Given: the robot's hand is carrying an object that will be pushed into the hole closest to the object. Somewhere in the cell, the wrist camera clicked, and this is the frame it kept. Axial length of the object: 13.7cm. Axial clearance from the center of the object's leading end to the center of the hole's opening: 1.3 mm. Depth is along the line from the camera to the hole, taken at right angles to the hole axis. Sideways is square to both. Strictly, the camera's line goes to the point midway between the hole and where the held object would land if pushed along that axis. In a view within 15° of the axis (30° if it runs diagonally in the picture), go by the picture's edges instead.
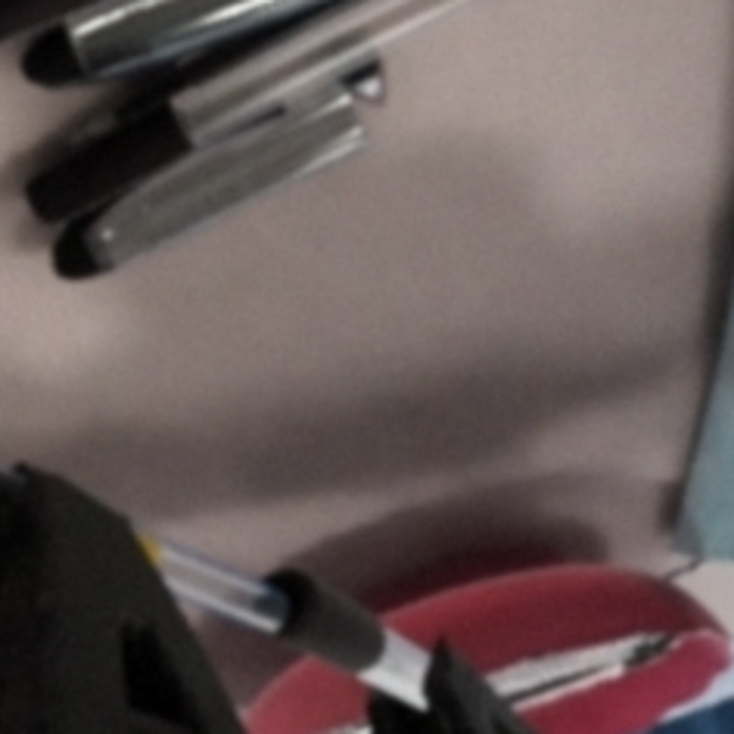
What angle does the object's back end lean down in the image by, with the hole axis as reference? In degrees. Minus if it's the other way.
4

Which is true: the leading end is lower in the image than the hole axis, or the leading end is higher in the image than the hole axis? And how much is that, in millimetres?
Lower, 2 mm

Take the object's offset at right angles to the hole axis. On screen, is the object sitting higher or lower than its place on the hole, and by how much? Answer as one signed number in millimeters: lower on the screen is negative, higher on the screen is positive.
-2 mm

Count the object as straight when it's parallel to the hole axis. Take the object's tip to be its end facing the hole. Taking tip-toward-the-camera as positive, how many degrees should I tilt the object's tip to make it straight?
3 degrees

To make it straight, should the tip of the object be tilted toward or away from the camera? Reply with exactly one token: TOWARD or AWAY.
TOWARD

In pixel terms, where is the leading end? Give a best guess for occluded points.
(269, 609)

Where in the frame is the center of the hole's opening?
(280, 599)

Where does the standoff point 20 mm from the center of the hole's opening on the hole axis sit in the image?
(205, 553)

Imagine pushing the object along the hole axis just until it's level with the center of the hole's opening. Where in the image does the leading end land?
(274, 612)
